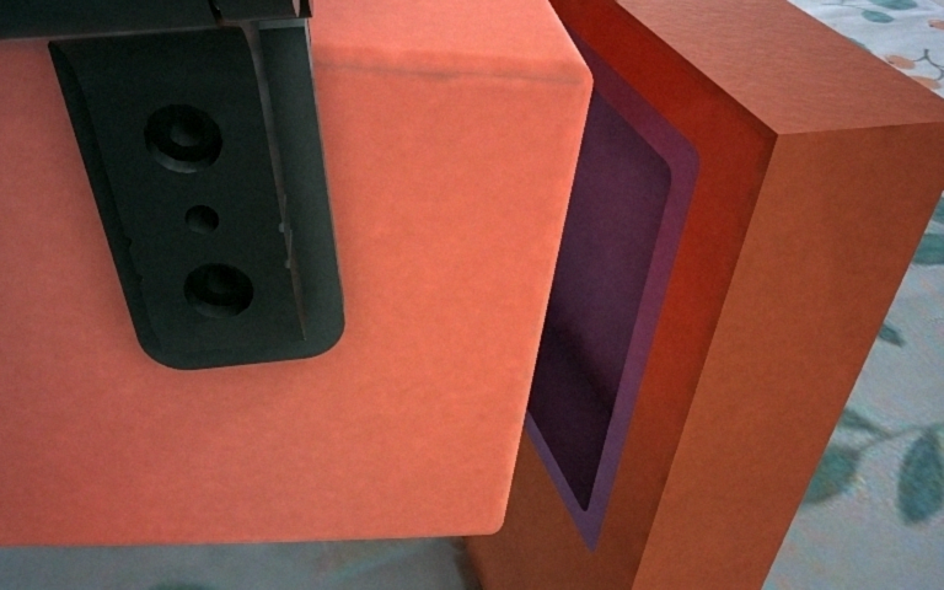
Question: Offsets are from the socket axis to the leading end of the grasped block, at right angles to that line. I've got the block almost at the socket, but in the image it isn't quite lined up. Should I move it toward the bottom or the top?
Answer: bottom

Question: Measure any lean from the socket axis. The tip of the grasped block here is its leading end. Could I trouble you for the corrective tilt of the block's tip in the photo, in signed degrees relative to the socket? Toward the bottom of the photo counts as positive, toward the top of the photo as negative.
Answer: -8°

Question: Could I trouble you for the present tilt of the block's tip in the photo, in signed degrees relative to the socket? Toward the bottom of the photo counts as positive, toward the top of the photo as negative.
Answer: +8°

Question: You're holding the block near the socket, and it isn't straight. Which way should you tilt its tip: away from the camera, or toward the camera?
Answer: away

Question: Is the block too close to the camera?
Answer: Yes.

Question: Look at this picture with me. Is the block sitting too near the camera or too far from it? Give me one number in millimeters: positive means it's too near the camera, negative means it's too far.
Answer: +34 mm

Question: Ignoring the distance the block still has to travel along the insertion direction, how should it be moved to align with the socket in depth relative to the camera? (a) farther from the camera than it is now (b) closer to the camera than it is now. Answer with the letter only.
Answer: a
